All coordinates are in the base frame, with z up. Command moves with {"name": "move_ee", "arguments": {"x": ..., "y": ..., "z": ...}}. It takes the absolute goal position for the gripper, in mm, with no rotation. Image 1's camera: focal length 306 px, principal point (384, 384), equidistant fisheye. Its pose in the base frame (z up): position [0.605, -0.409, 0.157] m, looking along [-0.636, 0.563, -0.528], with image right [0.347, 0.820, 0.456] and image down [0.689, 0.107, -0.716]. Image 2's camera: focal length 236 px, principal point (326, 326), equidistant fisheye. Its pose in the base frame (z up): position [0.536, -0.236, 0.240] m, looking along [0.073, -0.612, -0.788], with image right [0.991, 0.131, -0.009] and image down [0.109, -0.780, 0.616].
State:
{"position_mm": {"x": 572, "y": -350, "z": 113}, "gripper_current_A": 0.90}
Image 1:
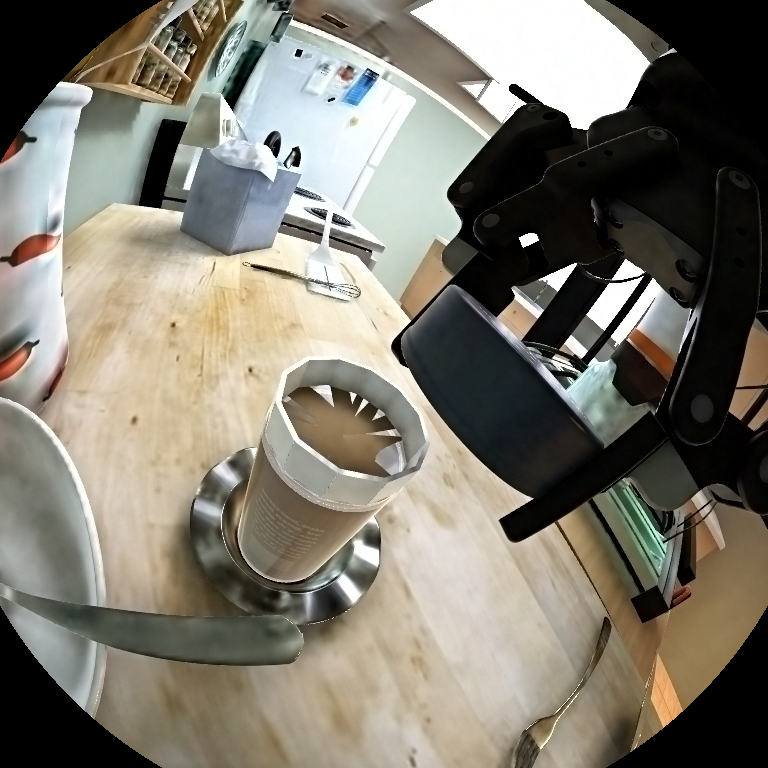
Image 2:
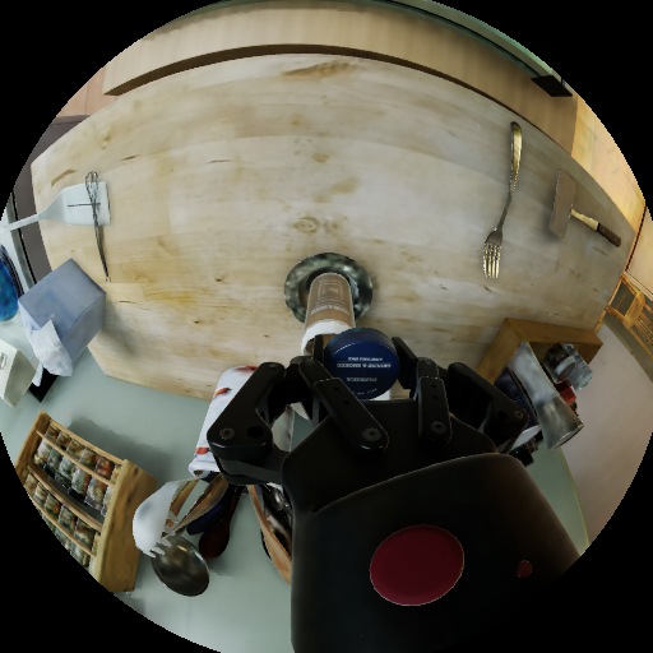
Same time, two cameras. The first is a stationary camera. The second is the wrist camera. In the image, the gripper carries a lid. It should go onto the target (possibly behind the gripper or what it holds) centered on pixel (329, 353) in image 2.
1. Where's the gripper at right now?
{"x": 572, "y": -350, "z": 113}
